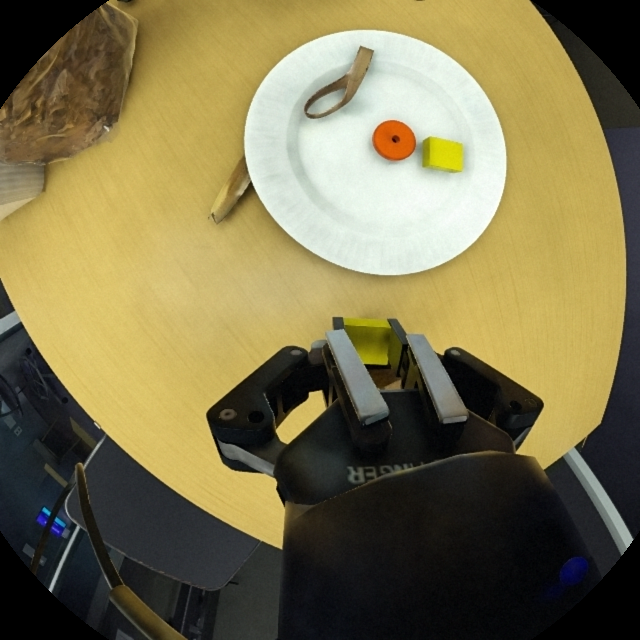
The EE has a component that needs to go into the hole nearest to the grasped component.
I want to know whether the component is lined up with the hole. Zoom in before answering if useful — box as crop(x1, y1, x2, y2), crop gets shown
crop(330, 310, 450, 430)
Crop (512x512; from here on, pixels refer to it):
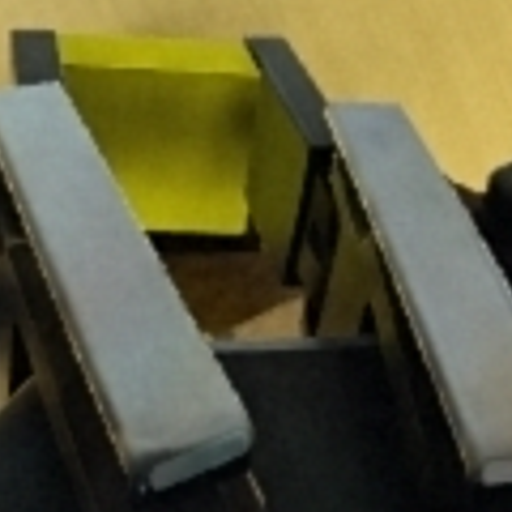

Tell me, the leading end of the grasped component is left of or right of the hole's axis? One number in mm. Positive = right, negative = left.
-6.6

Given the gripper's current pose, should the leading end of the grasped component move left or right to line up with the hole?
Right

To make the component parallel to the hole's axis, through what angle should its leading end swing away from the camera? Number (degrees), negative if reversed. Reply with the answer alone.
1

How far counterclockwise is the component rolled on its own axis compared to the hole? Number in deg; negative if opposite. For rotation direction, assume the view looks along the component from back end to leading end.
-6

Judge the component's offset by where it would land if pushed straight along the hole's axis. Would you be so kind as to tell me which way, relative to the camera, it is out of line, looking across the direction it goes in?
Toward the camera

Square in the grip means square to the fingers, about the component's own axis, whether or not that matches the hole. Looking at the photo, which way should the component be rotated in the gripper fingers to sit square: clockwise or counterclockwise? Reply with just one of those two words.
counterclockwise

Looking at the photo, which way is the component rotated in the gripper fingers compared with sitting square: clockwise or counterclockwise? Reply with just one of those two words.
clockwise

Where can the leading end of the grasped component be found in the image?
(140, 210)

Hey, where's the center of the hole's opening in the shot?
(179, 229)

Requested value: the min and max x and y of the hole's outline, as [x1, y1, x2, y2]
[74, 205, 287, 255]

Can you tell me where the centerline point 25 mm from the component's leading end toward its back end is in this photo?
(155, 64)

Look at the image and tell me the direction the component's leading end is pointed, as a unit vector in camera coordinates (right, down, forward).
[-0.02, 0.92, 0.39]

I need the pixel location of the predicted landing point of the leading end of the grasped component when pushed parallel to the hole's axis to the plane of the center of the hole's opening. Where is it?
(137, 239)

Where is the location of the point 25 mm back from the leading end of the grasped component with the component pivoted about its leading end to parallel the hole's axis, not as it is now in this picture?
(155, 65)

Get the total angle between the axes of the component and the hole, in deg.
1°
